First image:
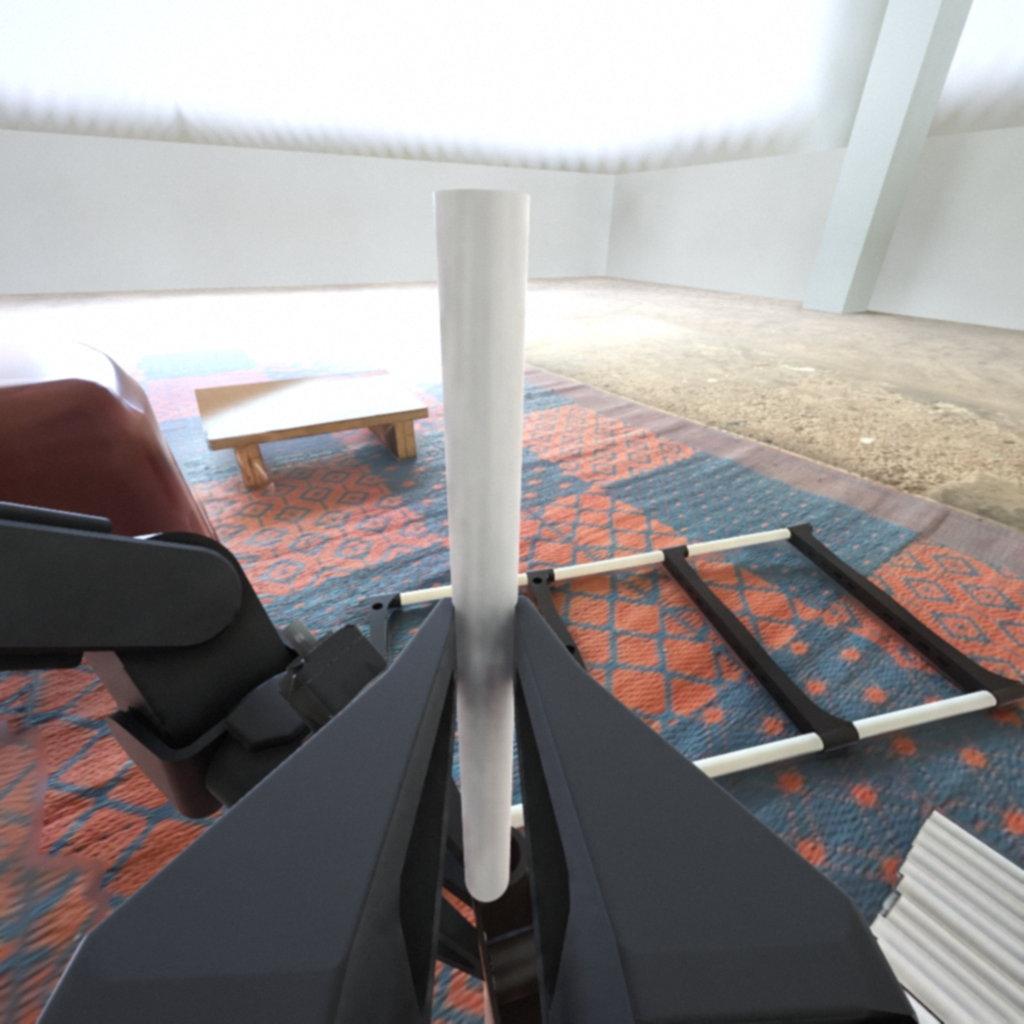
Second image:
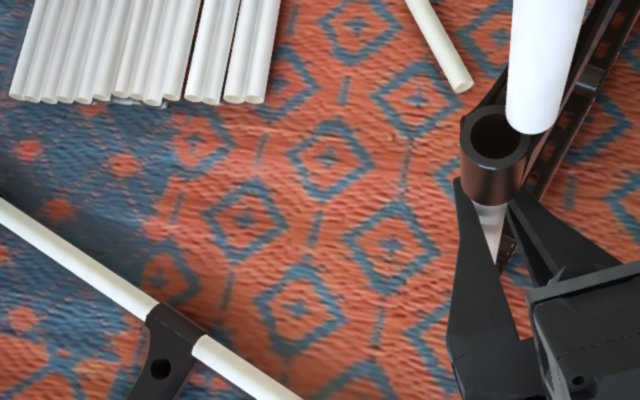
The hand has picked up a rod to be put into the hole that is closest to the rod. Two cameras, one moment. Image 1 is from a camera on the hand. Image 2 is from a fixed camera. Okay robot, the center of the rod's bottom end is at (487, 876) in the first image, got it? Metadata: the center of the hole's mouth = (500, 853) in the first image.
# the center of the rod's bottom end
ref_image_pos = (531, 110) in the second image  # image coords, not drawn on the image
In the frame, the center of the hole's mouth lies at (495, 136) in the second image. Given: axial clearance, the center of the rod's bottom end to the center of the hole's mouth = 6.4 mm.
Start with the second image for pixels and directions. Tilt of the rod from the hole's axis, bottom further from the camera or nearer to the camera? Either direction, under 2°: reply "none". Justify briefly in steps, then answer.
If it were straight, the rod would be seen about 24° from end-on
It's seen about 23° from end-on
Its top leans 24 - 23 = 1° nearer to the camera, so its bottom points further from the camera
Final answer: none
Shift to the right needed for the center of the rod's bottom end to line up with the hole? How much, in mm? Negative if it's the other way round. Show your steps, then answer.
Bottom at (531, 110), hole at (495, 136)
Gap along the axis ≈ 6.4 mm
Pushed straight in, it lands at (529, 120)
Its miss has a component of 31.2 px to the right
Scale that way ≈ 3.75 px/mm
Offset = 31.2 / 3.75 = 8.3 mm
Final answer: -8.3
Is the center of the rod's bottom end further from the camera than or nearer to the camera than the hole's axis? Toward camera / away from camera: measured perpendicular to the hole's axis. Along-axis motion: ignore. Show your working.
The second image: bottom at (531, 110), hole at (495, 136)
The first image: bottom at (487, 876), hole at (500, 853)
Let g be the gap along the axis, d the offset away from the second image's camera, and s the offset to the right in the second image
s ≈ 8.3 mm
In the second image it looks 7.4 mm out along the axis: 0.37 g + 0.93 d - 0.05 s = 7.4
In the first image it looks -5.7 mm out along the axis: 0.43 g - 0.76 d - 0.48 s = -5.7
Solving: g = 6.4 mm, d = 5.9 mm
Final answer: Further
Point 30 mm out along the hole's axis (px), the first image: (500, 800)
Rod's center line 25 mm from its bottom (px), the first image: (486, 828)
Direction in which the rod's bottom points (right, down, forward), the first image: [-0.02, 0.88, 0.47]
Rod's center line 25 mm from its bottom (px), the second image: (538, 68)
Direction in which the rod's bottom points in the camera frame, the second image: [0.23, 0.27, 0.93]
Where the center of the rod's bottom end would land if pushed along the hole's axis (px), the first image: (487, 886)
